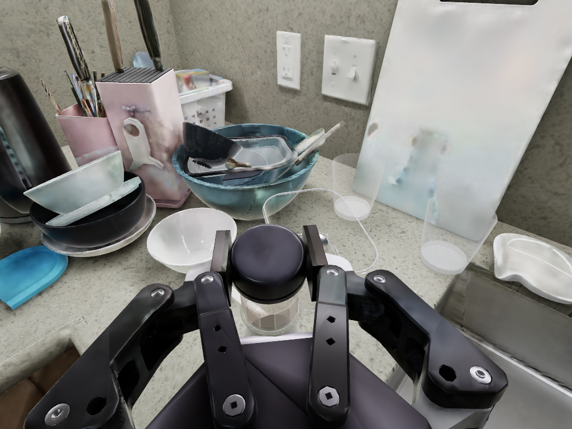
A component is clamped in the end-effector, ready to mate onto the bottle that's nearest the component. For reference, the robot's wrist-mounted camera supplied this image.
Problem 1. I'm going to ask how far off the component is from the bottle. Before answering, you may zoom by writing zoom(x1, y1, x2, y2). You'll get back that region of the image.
zoom(180, 210, 340, 370)
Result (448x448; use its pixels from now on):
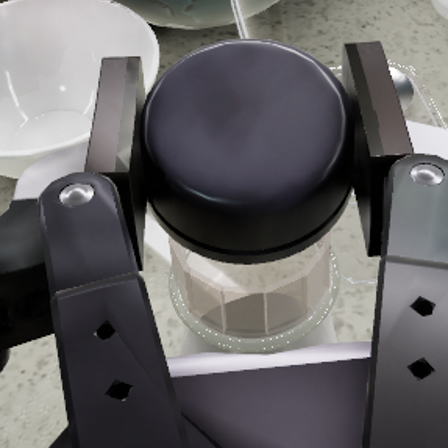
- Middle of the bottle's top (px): (251, 224)
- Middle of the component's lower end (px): (249, 168)
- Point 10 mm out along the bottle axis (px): (249, 192)
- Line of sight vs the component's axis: 32.8°
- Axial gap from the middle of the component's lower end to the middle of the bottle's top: 24.0 mm
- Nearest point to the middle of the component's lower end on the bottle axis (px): (246, 145)
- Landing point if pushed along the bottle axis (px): (253, 247)
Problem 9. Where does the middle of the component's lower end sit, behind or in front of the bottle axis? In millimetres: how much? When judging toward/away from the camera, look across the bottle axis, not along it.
In front, 6.2 mm
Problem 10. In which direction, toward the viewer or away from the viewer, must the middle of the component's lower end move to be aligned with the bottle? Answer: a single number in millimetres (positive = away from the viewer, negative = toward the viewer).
6.2
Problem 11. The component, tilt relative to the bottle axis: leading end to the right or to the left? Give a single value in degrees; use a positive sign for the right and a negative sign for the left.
-1.0
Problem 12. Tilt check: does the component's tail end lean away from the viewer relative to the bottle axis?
No
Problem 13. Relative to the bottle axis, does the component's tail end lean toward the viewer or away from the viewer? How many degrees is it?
Toward, 10.6°
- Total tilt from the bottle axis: 10.6°
